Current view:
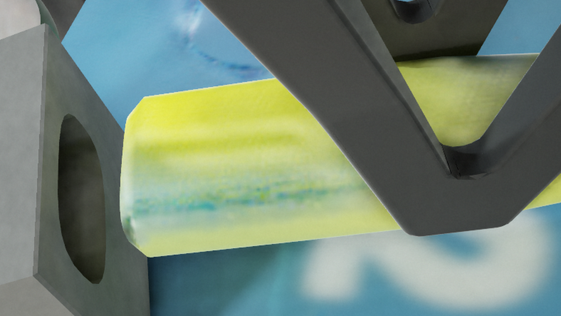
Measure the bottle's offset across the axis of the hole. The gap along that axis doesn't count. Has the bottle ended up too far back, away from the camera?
No

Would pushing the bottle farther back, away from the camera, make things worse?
No

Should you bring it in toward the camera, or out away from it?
Out away from it

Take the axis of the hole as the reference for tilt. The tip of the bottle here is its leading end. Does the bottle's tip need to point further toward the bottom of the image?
Yes

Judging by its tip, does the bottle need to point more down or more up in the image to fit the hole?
down

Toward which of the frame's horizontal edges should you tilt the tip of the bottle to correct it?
Toward the bottom edge

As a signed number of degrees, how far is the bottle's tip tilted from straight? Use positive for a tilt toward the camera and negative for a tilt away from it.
+3.9°

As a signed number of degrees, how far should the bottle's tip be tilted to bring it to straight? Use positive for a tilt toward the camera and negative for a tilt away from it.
-3.9°

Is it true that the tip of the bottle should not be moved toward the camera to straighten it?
Yes
